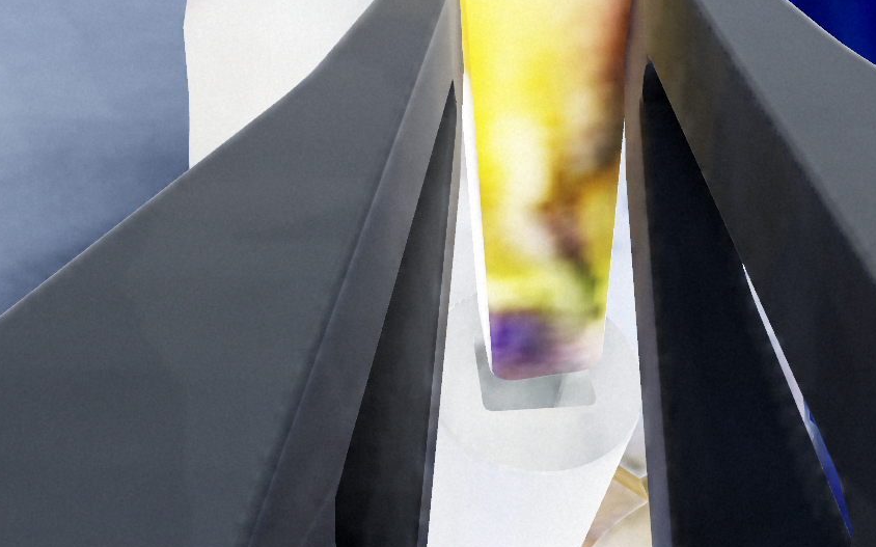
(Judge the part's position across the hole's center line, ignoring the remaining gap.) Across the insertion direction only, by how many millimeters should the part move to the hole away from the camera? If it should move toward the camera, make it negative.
+2.3 mm
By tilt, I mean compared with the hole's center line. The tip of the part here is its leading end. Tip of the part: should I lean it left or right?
Left.
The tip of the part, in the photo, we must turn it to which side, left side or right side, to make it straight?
left
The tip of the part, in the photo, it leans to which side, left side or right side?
right
